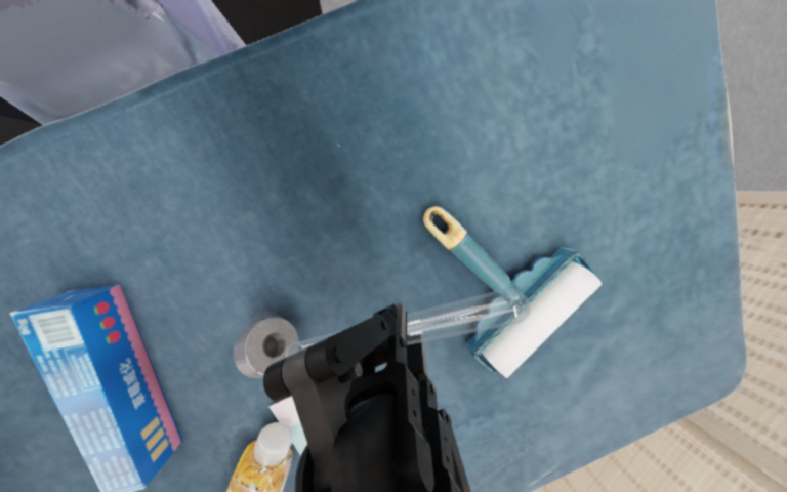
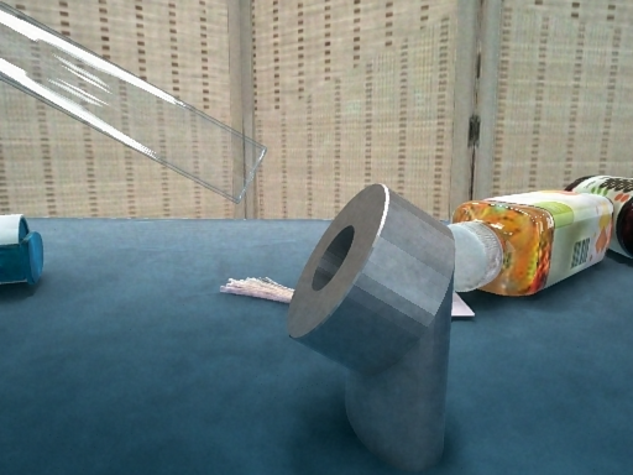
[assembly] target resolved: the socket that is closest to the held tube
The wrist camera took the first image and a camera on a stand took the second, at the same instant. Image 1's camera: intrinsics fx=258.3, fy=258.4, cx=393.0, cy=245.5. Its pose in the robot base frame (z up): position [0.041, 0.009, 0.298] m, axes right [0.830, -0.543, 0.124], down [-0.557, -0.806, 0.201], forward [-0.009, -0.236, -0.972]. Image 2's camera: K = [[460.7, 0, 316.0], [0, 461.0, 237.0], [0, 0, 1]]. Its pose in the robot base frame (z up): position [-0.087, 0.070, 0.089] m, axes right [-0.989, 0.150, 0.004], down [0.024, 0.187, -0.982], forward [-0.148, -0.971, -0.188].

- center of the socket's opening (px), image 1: (274, 344)
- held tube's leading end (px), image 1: (295, 354)
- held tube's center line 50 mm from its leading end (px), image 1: (335, 345)
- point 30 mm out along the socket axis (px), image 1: (291, 339)
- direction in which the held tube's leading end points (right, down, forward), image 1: [-0.82, 0.34, 0.46]
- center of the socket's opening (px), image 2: (332, 258)
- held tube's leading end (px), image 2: (253, 176)
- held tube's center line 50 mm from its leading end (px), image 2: (102, 95)
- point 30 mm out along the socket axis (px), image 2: (248, 208)
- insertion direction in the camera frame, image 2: [0.84, 0.50, 0.23]
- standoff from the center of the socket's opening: 33.0 mm
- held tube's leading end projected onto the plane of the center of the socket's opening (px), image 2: (339, 229)
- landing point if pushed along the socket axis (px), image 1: (275, 359)
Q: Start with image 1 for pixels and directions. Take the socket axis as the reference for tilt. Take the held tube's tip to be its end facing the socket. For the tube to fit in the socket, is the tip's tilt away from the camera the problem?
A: No
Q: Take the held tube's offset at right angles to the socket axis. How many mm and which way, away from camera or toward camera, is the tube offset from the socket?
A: 0.9 mm toward the camera.
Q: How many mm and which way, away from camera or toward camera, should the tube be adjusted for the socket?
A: 0.9 mm away from the camera.
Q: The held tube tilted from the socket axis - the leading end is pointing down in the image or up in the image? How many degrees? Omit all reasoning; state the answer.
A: up, 1°
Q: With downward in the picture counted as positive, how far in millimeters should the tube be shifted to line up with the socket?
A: -13.6 mm
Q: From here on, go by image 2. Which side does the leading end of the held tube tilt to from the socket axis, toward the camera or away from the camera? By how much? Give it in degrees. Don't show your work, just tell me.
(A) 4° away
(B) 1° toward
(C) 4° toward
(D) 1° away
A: C
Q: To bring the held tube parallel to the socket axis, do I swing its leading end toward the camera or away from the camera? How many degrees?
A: away, 4°
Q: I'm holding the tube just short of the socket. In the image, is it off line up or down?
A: up
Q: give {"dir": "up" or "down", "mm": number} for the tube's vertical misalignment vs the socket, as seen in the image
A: {"dir": "up", "mm": 9.0}
